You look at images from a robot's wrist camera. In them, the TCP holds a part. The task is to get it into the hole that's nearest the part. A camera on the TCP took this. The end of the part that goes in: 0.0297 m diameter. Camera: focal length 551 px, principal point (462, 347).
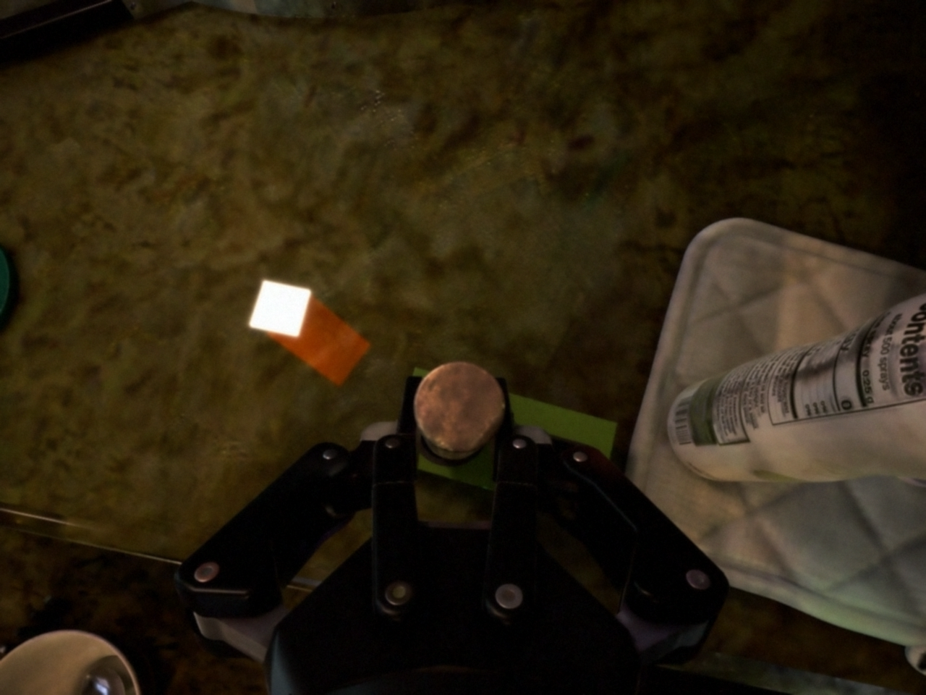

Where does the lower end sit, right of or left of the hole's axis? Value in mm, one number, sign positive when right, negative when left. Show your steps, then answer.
Lower end at (454, 426), hole at (450, 426)
Gap along the axis ≈ 3.0 mm
Pushed straight in, it lands at (454, 427)
Its miss has a component of 4.4 px right
Scale that way ≈ 2.14 px/mm
Offset = 4.4 / 2.14 = 2.1 mm
Final answer: +2.1
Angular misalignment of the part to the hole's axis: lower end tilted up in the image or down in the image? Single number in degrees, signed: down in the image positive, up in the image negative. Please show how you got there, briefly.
Lower end at (454, 426)
50 mm back along its center line: (456, 414)
If it were straight, that would be at (454, 416)
The difference has a component of 1.1 px up in the image
At about 2.69 px/mm, that's 1.1 / 2.69 = 0.4 mm
Its upper end leans asin(0.4 / 50) = 0° that way
Final answer: 0
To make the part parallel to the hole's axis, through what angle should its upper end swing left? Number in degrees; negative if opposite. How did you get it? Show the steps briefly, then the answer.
Lower end at (454, 426)
50 mm back along its center line: (456, 414)
If it were straight, that would be at (454, 416)
The difference has a component of 2.1 px right
At about 2.68 px/mm, that's 2.1 / 2.68 = 0.8 mm
Its upper end leans asin(0.8 / 50) = 1° that way, so its lower end points left
Final answer: +1
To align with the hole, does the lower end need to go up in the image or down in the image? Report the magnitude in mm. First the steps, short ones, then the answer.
Lower end at (454, 426), hole at (450, 426)
Gap along the axis ≈ 3.0 mm
Pushed straight in, it lands at (454, 427)
Its miss has a component of 0.8 px down in the image
Scale that way ≈ 2.16 px/mm
Offset = 0.8 / 2.16 = 0.4 mm
Final answer: 0.4 mm up
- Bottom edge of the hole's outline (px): (449, 460)
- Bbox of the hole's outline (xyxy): [416, 393, 483, 460]
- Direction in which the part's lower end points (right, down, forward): [-0.03, 0.23, 0.97]
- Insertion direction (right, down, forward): [-0.02, 0.22, 0.98]
